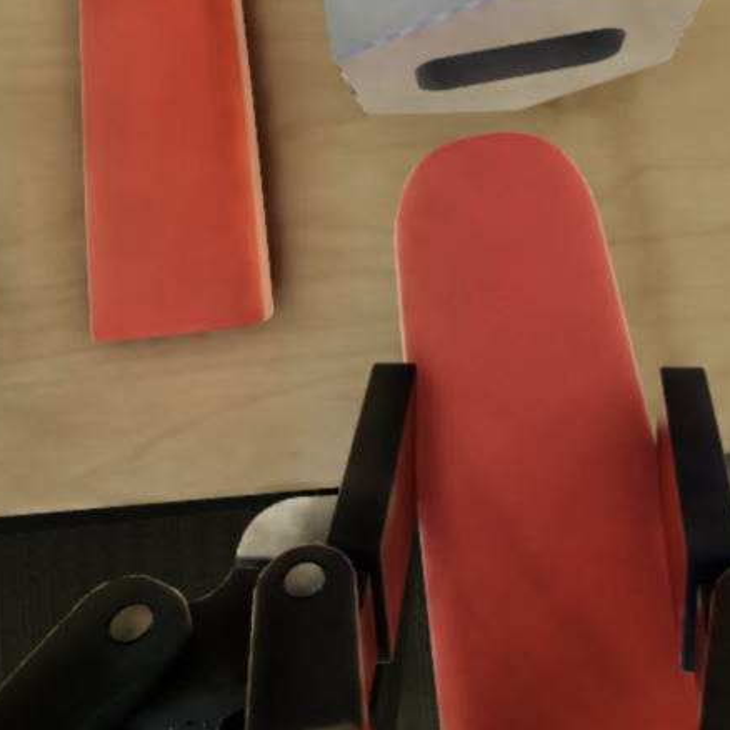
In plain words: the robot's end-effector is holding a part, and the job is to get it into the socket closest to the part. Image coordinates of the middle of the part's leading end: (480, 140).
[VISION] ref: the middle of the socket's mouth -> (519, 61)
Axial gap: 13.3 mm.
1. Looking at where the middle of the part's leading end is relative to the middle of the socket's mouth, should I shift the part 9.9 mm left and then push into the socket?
Not yet. That move goes the wrong way. Turn the part 8 degrees counterclockwise, as seen from its rear end. Move the part 9.9 mm right. Then guide it straight in.
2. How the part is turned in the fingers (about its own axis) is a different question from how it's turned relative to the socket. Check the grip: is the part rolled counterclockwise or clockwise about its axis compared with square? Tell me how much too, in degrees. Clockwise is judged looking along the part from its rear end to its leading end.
11 degrees clockwise
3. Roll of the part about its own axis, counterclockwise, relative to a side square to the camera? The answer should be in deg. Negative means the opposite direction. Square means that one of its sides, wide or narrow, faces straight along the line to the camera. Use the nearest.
-9
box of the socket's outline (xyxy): [410, 23, 630, 94]
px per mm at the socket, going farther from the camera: 1.6
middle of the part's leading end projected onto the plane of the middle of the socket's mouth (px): (468, 72)
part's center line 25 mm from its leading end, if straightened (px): (506, 276)
